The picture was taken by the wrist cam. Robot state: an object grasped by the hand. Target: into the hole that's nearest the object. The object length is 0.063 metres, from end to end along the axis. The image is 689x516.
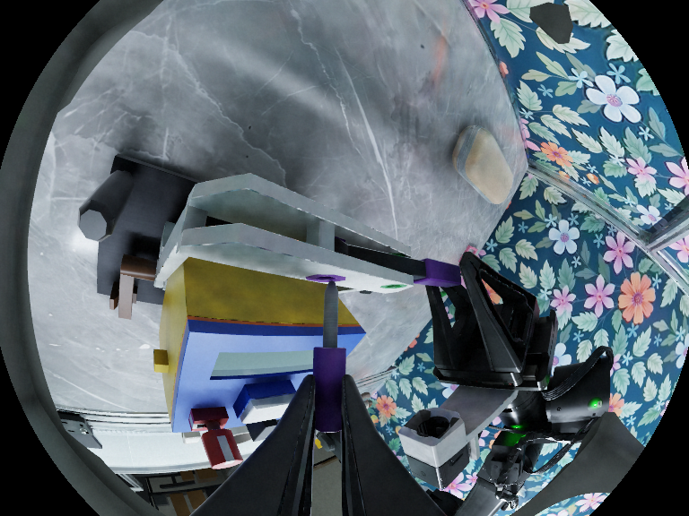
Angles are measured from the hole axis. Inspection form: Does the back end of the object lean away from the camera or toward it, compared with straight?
The back end leans 3° toward the camera.
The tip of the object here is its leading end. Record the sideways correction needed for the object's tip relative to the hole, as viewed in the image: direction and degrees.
Left, 2°
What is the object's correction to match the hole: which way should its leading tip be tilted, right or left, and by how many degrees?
Left, 2 degrees
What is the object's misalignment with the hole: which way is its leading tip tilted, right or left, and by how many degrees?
Right, 2 degrees
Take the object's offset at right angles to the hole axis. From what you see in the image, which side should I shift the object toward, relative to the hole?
The left
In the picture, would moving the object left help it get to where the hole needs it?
Yes
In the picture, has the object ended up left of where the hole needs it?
No
